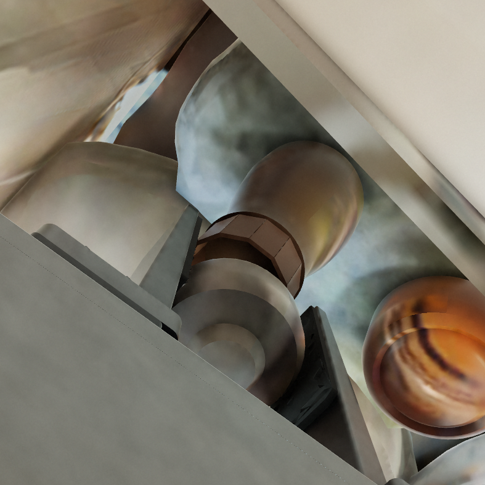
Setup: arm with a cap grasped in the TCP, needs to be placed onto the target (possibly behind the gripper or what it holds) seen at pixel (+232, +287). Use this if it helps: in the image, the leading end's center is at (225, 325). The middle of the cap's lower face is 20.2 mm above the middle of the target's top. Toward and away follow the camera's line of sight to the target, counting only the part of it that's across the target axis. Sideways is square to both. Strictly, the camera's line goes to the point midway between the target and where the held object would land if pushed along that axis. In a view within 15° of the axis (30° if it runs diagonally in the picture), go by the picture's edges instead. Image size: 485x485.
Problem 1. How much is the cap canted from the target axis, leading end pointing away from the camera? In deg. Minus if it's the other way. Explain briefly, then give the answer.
Leading end at (225, 325)
20 mm back along its center line: (224, 357)
If it were straight, that would be at (197, 362)
The difference has a component of 17.2 px nearer to the camera
At about 3.02 px/mm, that's 17.2 / 3.02 = 5.7 mm
Its back end leans asin(5.7 / 20) = 17° that way, so its leading end points further from the camera
=> 17

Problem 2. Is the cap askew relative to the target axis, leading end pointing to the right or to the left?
left

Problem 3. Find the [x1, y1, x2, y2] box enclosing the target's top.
[180, 233, 286, 337]

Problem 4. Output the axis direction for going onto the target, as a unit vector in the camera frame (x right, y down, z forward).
[0.30, -0.39, 0.87]

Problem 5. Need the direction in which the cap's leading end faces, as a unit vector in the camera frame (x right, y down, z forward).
[-0.05, -0.31, 0.95]

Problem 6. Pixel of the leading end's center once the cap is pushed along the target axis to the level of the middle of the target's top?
(249, 294)
